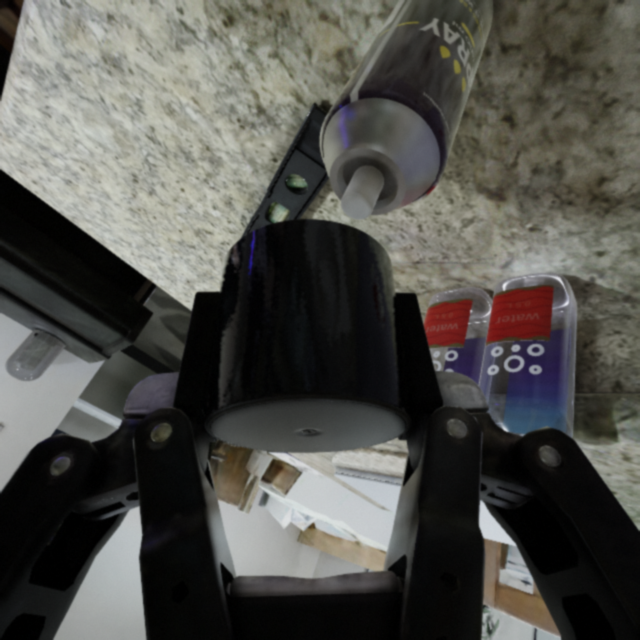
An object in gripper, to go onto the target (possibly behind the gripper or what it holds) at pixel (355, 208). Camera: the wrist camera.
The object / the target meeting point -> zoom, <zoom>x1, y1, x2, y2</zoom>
<zoom>160, 120, 490, 450</zoom>
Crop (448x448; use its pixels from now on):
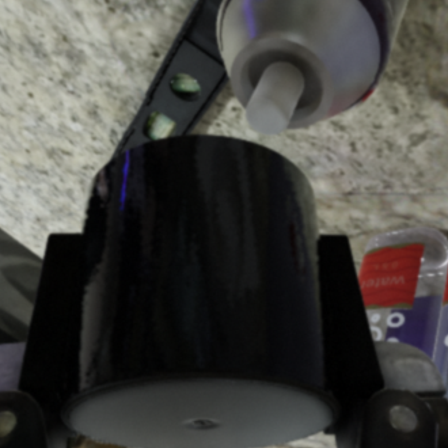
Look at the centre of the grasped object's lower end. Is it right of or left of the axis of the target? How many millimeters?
5 mm left
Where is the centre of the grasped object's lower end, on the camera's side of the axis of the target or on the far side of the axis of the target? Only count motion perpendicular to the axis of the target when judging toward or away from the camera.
camera's side
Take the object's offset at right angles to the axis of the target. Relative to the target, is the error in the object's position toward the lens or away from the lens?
Toward the lens
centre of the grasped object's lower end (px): (201, 215)
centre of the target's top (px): (265, 120)
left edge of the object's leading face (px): (85, 198)
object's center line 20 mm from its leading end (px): (201, 292)
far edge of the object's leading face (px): (179, 271)
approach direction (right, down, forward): [0.34, -0.80, 0.49]
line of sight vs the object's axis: 54 deg
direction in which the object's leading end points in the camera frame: [-0.02, -0.86, 0.50]
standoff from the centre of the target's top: 38 mm
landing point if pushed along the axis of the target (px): (252, 108)
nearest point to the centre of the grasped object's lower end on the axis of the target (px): (217, 227)
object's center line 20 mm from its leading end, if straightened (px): (167, 286)
